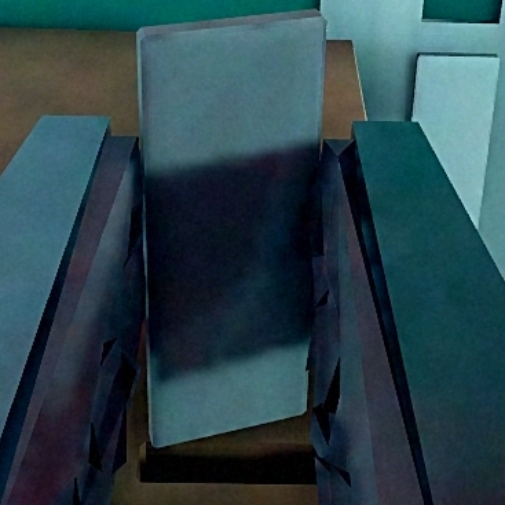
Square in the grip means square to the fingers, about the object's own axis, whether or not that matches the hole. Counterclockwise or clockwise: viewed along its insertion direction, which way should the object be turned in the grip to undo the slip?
It should be turned clockwise in the grip.
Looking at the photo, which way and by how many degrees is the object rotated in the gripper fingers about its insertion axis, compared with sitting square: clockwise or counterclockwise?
counterclockwise, 17°
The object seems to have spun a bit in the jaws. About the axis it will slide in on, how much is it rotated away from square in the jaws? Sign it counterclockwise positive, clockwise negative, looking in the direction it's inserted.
17°
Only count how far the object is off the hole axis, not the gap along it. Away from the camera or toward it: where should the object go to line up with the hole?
Toward it
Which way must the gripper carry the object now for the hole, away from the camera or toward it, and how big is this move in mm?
Toward the camera, 1 mm.
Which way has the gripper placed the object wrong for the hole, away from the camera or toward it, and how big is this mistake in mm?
Away from the camera, 1 mm.
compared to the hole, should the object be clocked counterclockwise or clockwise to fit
clockwise
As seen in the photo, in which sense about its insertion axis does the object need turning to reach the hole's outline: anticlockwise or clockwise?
clockwise
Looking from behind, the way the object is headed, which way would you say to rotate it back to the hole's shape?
Clockwise.
